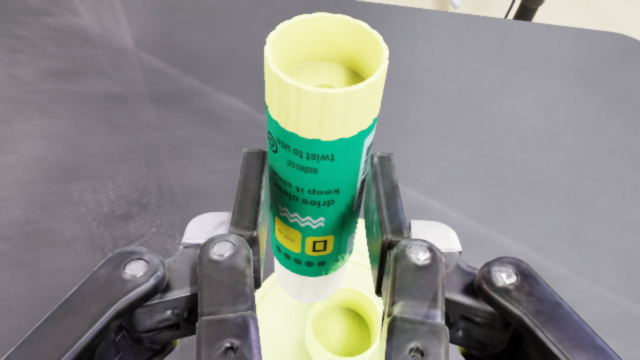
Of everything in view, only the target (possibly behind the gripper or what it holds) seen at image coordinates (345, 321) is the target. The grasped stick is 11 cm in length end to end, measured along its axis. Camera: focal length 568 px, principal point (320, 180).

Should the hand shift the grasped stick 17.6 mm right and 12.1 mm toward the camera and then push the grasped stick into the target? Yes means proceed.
No. Swing the grasped stick's rear end 10° toward the camera, pivoting on its lower end. Then make that move, and guide it straight in.
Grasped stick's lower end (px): (309, 274)
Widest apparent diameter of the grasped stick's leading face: 63 px
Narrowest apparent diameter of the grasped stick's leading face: 56 px
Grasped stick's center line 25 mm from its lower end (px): (312, 239)
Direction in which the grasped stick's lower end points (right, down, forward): [-0.05, 0.62, 0.78]
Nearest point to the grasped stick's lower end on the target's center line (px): (348, 314)
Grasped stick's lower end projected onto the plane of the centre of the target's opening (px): (308, 283)
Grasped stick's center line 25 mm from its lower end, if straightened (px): (311, 251)
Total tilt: 10°
